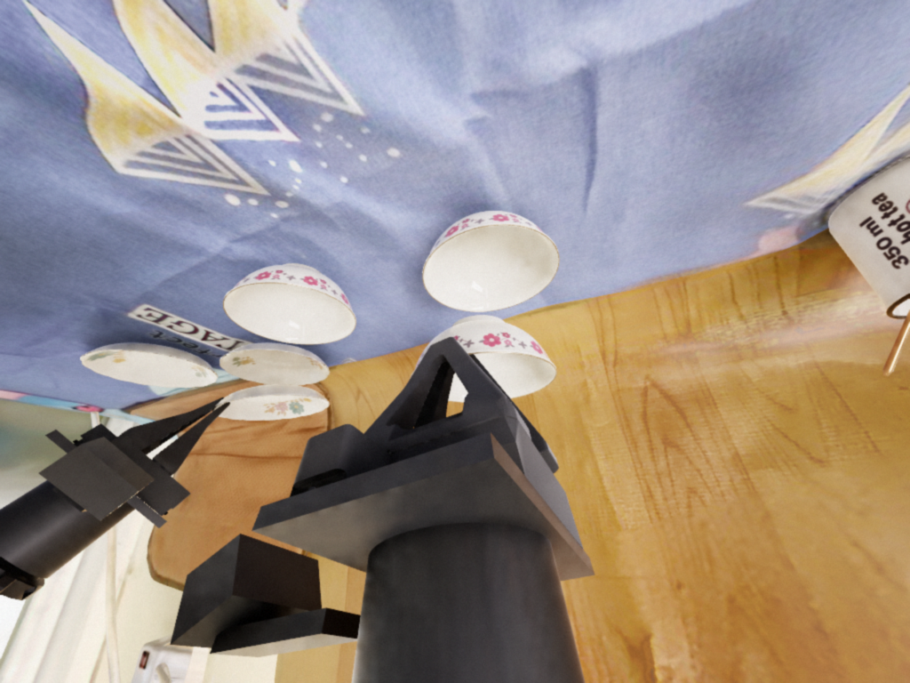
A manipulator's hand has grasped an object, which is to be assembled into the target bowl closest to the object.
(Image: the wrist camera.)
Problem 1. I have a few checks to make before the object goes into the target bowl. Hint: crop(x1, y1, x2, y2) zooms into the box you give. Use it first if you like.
crop(360, 180, 620, 440)
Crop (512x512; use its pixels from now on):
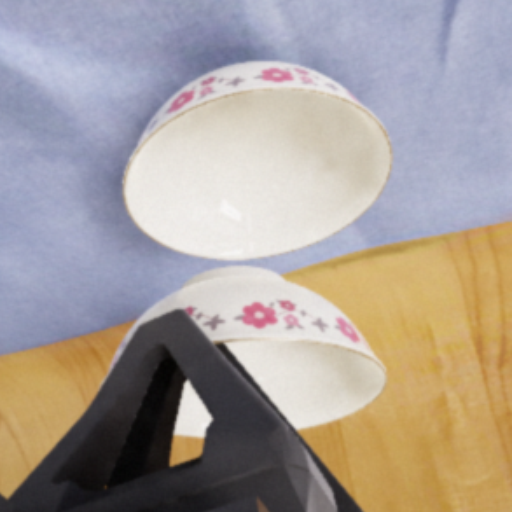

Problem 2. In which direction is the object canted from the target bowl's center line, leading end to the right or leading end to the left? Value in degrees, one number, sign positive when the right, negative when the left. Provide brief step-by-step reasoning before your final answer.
Leading end at (233, 294)
20 mm back along its center line: (237, 347)
If it were straight, that would be at (239, 347)
The difference has a component of 2.0 px to the left
At about 3.0 px/mm, that's 2.0 / 3.0 = 0.7 mm
Its tail end leans asin(0.7 / 20) = 2° that way, so its leading end points to the right
Answer: +2

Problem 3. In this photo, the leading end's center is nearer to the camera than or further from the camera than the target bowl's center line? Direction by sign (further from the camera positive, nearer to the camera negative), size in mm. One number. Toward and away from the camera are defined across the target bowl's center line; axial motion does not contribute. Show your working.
Leading end at (233, 294), target bowl at (256, 189)
Gap along the axis ≈ 30.1 mm
Pushed straight in, it lands at (224, 222)
Its miss has a component of 28.0 px further from the camera
Scale that way ≈ 1.65 px/mm
Offset = 28.0 / 1.65 = 17.0 mm
Answer: +17.0

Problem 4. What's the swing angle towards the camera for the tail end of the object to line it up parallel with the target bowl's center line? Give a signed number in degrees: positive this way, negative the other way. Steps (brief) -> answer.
If it were straight, the object would be seen about 62° from end-on
It's seen about 62° from end-on
Its tail end leans 62 - 62 = 0°
Answer: 0

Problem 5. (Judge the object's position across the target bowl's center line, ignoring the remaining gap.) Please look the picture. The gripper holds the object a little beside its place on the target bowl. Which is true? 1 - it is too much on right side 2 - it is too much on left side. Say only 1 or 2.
2

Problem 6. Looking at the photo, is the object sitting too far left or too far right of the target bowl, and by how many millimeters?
Too far left, 12.5 mm

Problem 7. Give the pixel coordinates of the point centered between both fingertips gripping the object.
(172, 324)

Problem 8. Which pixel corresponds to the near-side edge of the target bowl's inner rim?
(247, 94)

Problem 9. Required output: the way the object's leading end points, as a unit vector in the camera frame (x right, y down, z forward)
[-0.03, -0.89, 0.45]

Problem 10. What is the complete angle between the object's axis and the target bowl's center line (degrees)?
2°
